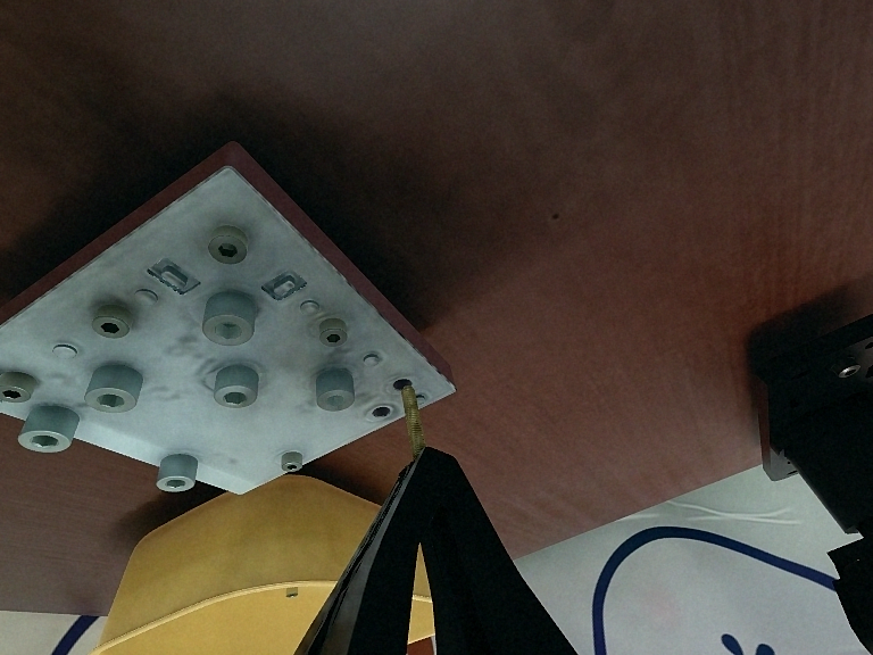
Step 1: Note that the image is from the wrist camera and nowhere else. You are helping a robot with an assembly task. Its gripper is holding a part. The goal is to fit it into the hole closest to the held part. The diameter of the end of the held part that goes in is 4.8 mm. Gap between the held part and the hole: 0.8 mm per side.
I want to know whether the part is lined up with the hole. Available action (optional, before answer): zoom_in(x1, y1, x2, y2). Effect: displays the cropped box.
zoom_in(360, 370, 480, 490)
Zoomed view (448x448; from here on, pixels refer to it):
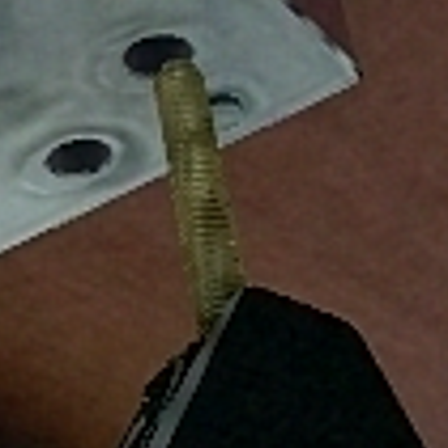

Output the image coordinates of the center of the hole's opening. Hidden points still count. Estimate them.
[157, 57]

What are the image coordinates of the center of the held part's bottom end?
[176, 70]

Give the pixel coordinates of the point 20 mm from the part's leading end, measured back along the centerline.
[212, 255]

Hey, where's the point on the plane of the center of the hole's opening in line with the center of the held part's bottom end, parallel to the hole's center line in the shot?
[170, 39]

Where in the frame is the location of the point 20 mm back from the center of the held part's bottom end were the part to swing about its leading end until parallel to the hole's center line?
[212, 256]

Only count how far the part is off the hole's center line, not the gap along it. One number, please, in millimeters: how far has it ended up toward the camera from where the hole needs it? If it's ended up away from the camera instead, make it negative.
+2.5 mm

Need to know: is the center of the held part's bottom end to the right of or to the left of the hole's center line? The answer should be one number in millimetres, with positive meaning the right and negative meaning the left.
1.6

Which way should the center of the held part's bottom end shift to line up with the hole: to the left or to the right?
left
